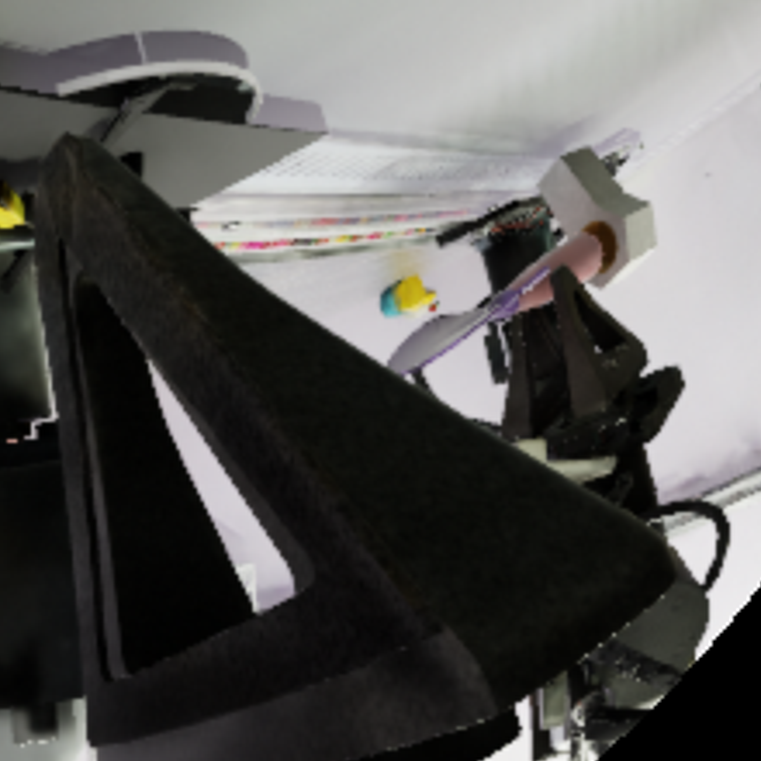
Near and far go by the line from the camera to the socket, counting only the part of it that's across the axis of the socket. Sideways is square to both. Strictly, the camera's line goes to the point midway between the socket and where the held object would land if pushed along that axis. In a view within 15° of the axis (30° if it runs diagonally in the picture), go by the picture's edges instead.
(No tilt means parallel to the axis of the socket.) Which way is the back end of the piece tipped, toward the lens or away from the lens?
Toward the lens
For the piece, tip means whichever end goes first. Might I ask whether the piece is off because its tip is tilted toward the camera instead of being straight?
No
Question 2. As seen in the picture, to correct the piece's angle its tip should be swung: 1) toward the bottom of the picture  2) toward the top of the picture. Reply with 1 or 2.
1
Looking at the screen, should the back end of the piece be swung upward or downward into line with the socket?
upward
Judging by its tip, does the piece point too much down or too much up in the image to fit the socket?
up
